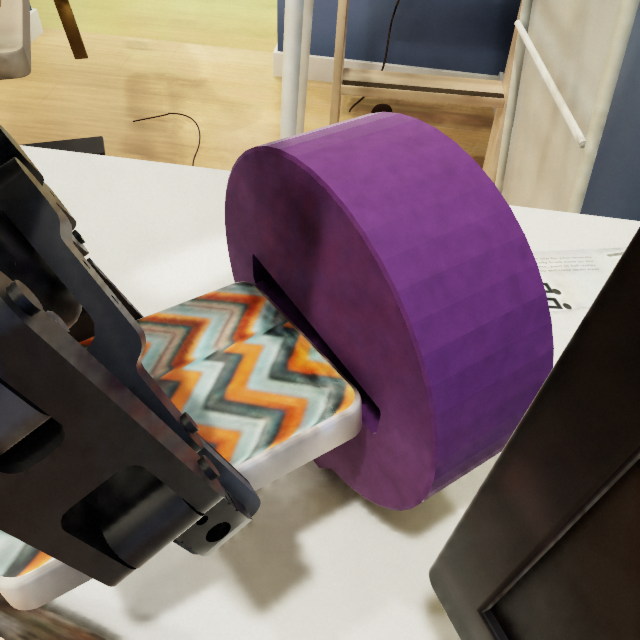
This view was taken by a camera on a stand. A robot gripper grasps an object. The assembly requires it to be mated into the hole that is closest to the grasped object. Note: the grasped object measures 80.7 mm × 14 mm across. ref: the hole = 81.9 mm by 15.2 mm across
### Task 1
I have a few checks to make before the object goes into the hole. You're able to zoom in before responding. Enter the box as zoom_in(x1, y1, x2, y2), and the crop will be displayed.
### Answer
zoom_in(130, 220, 450, 540)
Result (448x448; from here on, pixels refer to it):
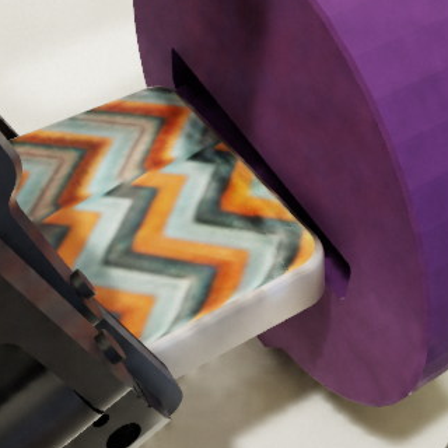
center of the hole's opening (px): (250,164)
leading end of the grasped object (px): (242,174)
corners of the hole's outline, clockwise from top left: (171,44), (352,268), (343,304), (173,85)
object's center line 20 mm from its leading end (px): (171,206)
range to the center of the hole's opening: 20.1 cm
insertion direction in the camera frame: [0.84, -0.37, 0.39]
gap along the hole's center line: 3 mm
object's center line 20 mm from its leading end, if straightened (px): (171,206)
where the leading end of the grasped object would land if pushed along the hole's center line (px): (251,170)
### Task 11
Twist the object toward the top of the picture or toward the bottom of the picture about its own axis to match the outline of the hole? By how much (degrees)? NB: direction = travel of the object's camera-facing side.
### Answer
11° down
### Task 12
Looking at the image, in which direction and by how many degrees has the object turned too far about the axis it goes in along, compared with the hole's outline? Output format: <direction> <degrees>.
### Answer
counterclockwise 11
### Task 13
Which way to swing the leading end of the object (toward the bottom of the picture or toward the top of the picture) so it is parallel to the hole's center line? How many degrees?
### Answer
0°
